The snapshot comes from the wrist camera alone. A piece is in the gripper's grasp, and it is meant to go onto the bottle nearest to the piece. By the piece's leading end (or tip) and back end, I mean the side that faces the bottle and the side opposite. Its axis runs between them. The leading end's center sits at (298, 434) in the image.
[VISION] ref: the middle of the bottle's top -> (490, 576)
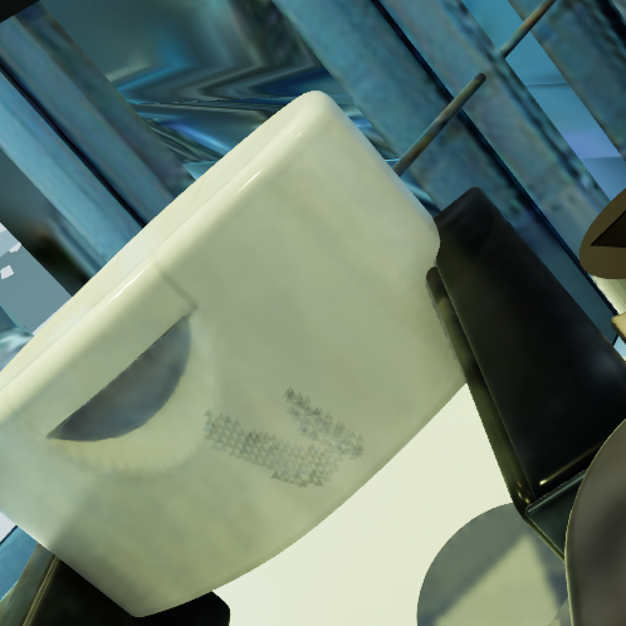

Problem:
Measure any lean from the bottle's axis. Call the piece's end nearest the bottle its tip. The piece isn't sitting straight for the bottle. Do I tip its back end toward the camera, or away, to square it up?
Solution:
Away
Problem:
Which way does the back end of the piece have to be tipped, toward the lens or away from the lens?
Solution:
Away from the lens
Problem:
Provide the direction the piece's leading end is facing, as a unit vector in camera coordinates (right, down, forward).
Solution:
[0.67, 0.70, 0.24]
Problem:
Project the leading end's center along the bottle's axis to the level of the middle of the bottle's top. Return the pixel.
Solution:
(437, 582)
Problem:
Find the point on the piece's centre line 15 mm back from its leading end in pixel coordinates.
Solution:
(188, 328)
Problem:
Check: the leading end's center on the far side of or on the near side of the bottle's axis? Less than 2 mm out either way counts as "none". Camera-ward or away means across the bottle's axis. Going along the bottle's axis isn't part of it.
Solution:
Far side
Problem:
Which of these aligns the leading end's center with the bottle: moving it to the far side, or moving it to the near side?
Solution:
Near side
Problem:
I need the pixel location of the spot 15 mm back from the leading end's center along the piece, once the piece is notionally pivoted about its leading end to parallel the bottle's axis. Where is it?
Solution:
(192, 321)
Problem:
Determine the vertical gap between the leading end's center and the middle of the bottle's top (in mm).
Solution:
21.6 mm
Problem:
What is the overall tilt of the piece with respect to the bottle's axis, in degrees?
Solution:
4°
